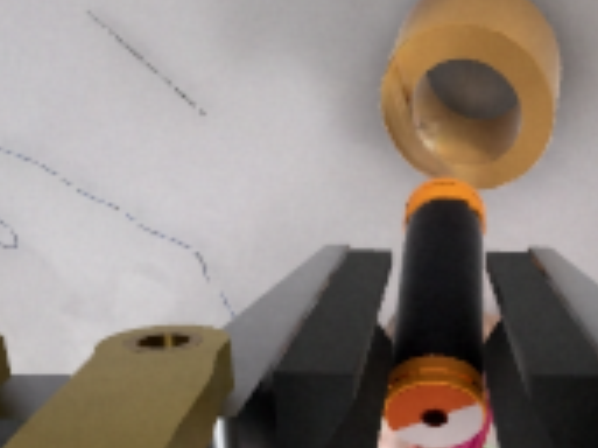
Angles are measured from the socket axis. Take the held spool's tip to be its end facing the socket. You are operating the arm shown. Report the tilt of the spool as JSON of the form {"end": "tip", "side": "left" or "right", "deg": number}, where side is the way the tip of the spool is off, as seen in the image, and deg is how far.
{"end": "tip", "side": "left", "deg": 6}
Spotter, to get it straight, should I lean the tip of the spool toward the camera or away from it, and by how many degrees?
Toward the camera, 6°
